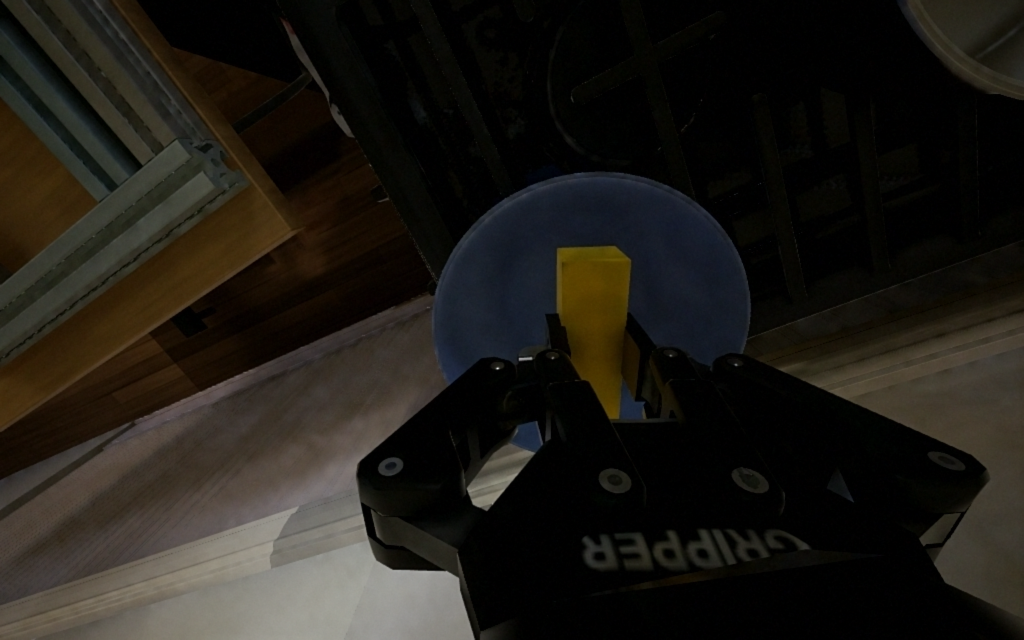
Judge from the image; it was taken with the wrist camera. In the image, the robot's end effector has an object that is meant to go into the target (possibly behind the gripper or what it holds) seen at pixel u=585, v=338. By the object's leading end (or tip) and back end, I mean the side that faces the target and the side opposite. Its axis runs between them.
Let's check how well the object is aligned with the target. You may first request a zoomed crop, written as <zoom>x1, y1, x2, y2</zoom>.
<zoom>430, 90, 980, 640</zoom>
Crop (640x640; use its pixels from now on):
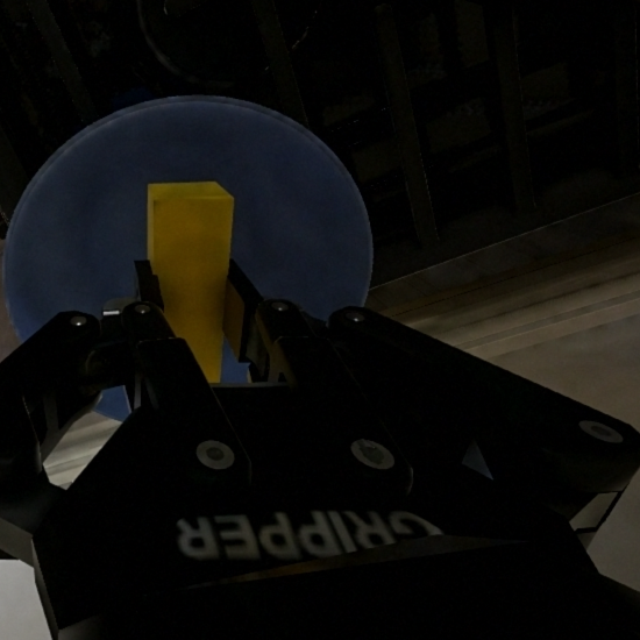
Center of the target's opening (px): [181, 289]
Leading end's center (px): [178, 279]
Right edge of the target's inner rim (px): [367, 238]
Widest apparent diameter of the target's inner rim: 364 px
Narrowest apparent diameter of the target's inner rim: 322 px
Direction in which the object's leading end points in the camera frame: [0.04, -0.37, 0.93]
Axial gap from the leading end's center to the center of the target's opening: 20 mm
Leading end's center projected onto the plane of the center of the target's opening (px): [173, 261]
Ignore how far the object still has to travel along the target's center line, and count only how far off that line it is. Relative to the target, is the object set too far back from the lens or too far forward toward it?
Too far forward toward the lens, 15 mm.
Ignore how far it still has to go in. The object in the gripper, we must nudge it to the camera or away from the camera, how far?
Away from the camera, 15 mm.
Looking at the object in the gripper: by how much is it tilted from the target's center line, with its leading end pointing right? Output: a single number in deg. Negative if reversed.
-1
